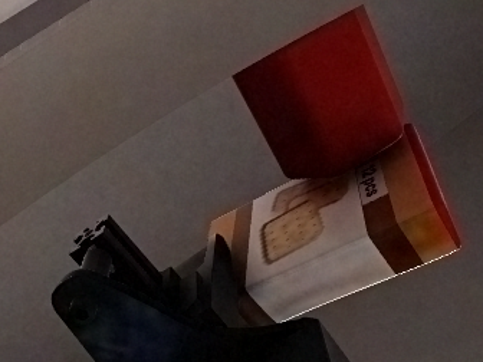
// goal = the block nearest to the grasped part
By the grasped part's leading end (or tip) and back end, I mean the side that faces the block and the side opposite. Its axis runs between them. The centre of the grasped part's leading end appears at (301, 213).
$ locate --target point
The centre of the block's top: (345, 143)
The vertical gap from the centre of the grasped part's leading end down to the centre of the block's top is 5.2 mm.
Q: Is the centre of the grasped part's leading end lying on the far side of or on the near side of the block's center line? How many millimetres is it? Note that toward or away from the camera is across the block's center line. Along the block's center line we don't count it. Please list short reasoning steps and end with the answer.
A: Leading end at (301, 213), block at (345, 143)
Gap along the axis ≈ 5.2 mm
Pushed straight on, it lands at (294, 199)
Its miss has a component of 26.9 px to the near side
Scale that way ≈ 1.33 px/mm
Offset = 26.9 / 1.33 = 20.2 mm
Final answer: near side, 20.2 mm
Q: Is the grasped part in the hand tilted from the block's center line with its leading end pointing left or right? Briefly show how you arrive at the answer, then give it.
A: Leading end at (301, 213)
10 mm back along its center line: (318, 237)
If it were straight, that would be at (315, 239)
The difference has a component of 3.1 px right
At about 3.32 px/mm, that's 3.1 / 3.32 = 0.9 mm
Its back end leans asin(0.9 / 10) = 5° that way, so its leading end points left
Final answer: left
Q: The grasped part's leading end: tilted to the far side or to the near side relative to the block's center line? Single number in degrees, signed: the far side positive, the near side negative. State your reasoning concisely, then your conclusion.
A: Leading end at (301, 213)
10 mm back along its center line: (318, 237)
If it were straight, that would be at (315, 239)
The difference has a component of 0.3 px to the far side
At about 1.64 px/mm, that's 0.3 / 1.64 = 0.2 mm
Its back end leans asin(0.2 / 10) = 1° that way, so its leading end points to the near side
Final answer: -1
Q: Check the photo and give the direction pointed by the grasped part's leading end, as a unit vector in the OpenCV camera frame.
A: [-0.56, -0.71, -0.42]
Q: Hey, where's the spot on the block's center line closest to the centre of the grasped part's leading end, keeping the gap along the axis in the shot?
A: (351, 156)
